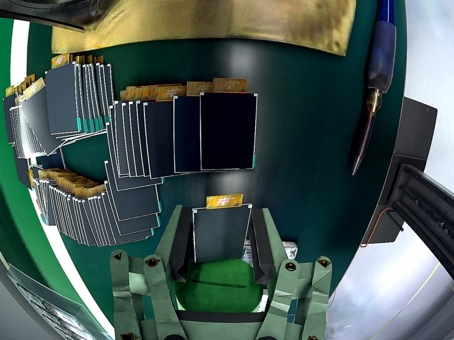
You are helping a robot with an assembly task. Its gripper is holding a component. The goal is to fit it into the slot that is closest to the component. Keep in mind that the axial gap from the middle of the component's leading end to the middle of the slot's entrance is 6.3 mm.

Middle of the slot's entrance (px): (219,284)
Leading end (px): (220,259)
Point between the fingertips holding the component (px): (221,218)
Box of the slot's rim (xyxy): [191, 279, 246, 288]
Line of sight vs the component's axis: 37°
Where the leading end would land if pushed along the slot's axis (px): (219,264)
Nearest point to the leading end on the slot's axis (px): (219,279)
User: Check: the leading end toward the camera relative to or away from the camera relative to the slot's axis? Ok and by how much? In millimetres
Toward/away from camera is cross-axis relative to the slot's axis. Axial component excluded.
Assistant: 24 mm away
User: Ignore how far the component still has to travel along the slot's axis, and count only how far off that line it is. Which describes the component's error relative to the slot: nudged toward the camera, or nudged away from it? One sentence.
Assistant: It's nudged away from the camera.
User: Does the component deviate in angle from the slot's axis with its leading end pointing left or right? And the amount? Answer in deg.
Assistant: 0°
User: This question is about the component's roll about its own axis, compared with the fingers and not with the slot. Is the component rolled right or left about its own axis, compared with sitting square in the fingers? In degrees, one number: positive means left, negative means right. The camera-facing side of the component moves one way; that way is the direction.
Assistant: -13
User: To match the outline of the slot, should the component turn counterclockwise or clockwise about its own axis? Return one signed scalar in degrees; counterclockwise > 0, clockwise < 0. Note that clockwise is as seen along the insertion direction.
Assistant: -19
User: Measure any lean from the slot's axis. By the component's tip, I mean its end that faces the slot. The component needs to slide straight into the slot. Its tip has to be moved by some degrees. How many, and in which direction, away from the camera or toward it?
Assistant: 7 degrees, toward the camera.
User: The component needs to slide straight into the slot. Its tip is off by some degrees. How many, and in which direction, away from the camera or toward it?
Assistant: 7 degrees, away from the camera.
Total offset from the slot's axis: 24 mm
